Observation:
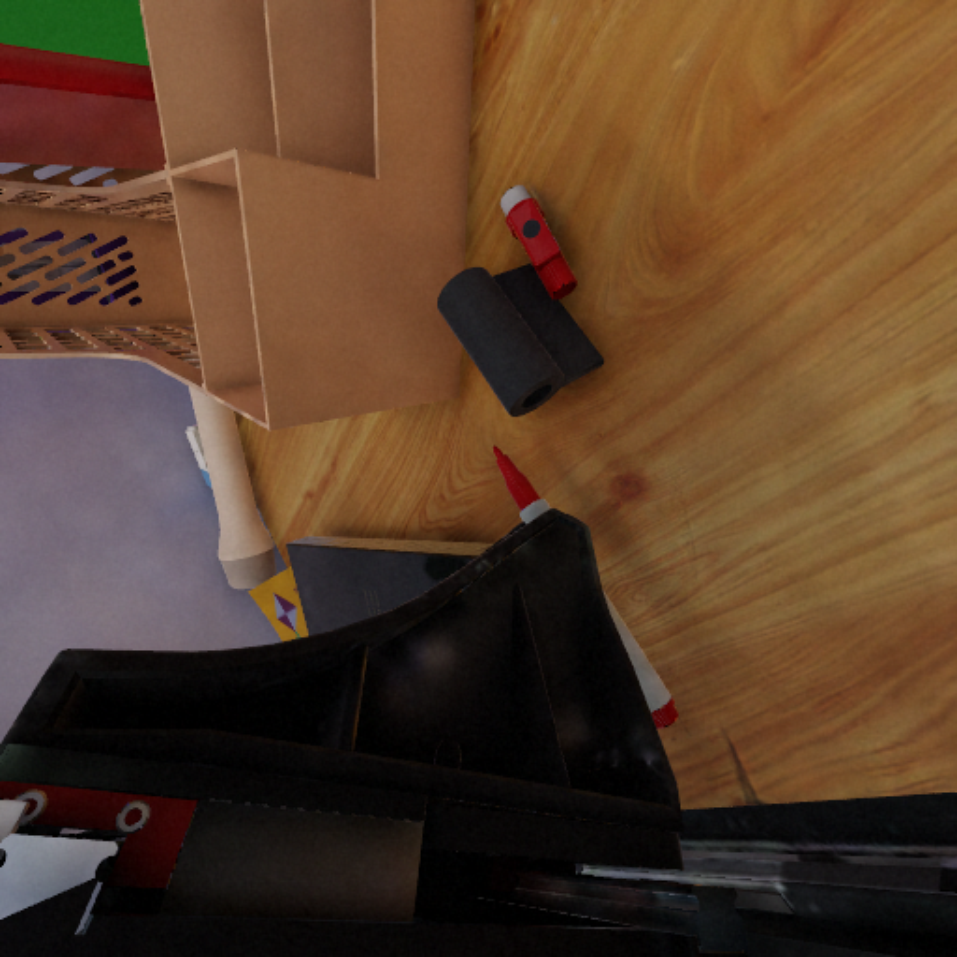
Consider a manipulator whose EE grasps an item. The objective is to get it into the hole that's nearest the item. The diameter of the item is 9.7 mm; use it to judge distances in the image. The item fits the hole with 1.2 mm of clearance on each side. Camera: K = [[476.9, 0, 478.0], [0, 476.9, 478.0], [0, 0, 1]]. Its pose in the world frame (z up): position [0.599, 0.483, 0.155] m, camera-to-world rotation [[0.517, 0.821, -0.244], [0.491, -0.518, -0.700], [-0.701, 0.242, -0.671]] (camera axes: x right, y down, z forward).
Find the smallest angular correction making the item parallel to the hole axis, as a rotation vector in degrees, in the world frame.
[0, 2, -1]
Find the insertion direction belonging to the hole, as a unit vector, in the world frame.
[-1.00, 0.00, 0.00]
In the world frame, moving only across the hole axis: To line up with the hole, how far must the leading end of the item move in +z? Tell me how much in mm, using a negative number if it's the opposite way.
-14.0
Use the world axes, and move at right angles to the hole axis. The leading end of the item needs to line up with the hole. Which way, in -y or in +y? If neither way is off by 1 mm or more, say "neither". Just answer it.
+y
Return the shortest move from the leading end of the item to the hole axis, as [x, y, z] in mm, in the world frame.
[0.0, 16.0, -14.0]
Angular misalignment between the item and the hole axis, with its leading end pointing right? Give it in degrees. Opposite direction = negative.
1
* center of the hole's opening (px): (537, 396)
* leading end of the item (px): (493, 446)
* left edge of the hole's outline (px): (522, 406)
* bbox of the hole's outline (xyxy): [522, 384, 552, 408]
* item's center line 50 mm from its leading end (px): (576, 577)
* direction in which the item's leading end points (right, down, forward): [-0.50, -0.82, 0.27]
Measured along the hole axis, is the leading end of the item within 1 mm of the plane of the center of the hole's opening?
no
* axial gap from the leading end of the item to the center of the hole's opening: 6.1 mm
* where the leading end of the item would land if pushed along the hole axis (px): (484, 431)
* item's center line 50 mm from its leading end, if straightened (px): (578, 575)
